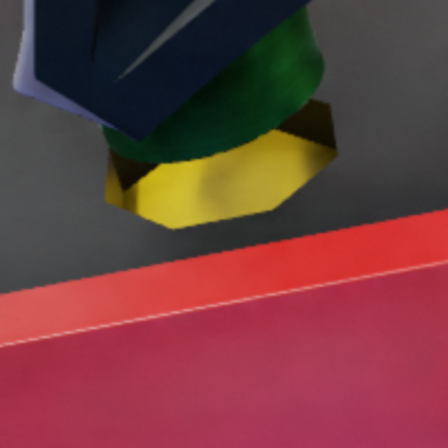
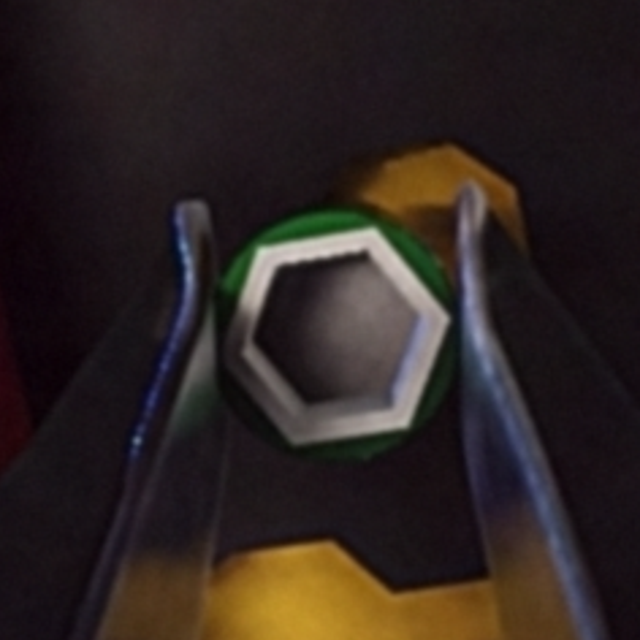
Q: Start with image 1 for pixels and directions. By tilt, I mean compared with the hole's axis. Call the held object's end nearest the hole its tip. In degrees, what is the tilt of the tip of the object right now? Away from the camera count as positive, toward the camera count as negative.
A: -3°

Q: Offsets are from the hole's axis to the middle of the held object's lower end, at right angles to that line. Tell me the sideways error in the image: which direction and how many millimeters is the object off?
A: Right, 0.8 mm

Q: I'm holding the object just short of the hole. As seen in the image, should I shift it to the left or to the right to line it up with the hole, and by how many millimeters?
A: To the left, 0.8 mm

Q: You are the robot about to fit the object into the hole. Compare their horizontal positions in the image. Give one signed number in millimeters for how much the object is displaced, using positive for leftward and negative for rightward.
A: -0.8 mm

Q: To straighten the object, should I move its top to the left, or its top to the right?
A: Top to the right

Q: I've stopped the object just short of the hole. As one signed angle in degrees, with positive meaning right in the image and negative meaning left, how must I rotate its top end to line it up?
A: 6°

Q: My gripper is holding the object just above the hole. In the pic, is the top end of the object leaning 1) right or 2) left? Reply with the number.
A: 2

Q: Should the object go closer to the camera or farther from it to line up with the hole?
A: Farther

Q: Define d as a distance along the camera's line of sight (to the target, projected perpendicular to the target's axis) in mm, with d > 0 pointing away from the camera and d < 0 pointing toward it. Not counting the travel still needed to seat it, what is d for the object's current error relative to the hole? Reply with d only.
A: -8.4

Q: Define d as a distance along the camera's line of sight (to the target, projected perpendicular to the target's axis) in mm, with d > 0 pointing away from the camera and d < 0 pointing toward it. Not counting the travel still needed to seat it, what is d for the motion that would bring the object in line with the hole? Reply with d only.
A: 8.4
